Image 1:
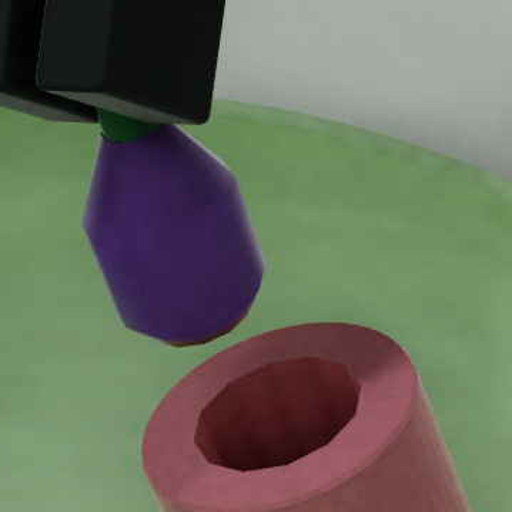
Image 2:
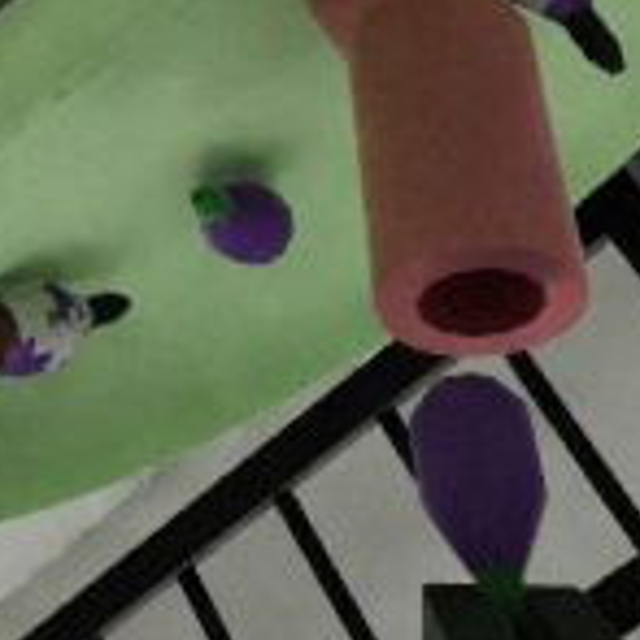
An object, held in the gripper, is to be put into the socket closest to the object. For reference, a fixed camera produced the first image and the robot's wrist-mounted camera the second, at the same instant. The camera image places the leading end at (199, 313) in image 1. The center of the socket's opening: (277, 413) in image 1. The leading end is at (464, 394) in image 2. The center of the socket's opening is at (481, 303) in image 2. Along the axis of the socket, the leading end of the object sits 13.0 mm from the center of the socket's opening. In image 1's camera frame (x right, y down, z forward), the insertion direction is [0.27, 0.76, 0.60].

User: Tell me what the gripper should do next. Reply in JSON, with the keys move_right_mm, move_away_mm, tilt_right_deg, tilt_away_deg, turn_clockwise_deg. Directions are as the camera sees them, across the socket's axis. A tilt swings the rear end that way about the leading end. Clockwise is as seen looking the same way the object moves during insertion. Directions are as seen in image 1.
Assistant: {"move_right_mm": 3.3, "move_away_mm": -2.2, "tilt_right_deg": -2, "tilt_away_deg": 0, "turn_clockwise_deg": 0}
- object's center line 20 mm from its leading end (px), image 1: (139, 149)
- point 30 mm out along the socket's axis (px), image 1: (180, 176)
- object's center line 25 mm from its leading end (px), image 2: (501, 593)
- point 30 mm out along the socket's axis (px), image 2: (518, 526)
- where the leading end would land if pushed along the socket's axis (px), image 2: (451, 304)
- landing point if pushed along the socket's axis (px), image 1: (241, 414)
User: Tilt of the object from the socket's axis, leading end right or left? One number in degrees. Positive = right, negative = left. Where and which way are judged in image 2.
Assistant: -2
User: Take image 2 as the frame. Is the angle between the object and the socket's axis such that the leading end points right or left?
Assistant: left
